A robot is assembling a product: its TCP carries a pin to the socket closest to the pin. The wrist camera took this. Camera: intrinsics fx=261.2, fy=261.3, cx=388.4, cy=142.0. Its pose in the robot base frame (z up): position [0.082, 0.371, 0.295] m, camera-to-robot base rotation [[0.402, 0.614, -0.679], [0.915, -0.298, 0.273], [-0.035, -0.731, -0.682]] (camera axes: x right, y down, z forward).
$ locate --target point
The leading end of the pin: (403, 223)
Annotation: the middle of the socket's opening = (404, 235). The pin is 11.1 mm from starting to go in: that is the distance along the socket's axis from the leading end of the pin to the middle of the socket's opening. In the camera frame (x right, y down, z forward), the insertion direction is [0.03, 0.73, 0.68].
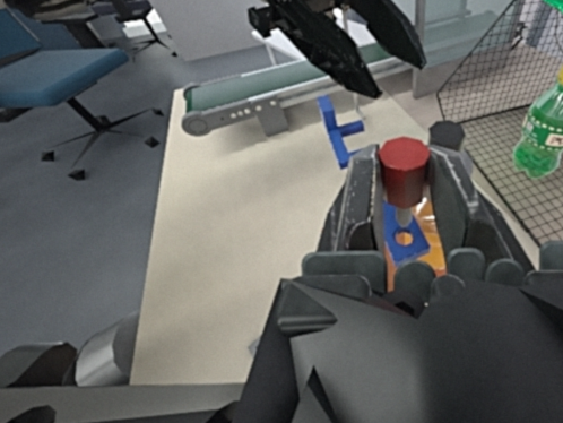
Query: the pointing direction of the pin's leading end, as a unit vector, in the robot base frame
[0.07, -0.03, -1.00]
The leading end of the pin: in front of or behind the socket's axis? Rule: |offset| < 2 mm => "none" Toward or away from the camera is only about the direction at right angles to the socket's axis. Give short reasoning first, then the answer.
Leading end at (403, 223), socket at (404, 235)
Gap along the axis ≈ 11.1 mm
Pushed straight in, it lands at (403, 235)
Its miss has a component of 0.3 px toward the viewer
Scale that way ≈ 1.99 px/mm
Offset = 0.3 / 1.99 = 0.2 mm
Answer: none
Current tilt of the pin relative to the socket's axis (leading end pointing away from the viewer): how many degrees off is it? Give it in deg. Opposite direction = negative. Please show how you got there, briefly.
If it were straight, the pin would be seen about 30° from end-on
It's seen about 34° from end-on
Its top leans 34 - 30 = 4° away from the viewer, so its leading end points toward the viewer
Answer: -4
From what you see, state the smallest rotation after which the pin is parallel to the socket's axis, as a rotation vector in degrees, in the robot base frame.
[2, 4, 0]
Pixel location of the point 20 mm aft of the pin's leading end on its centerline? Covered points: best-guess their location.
(403, 193)
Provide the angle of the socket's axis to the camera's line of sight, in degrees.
27
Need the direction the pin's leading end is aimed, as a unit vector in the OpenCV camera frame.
[0.03, 0.78, 0.62]
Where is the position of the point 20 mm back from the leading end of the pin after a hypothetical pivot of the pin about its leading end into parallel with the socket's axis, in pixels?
(404, 196)
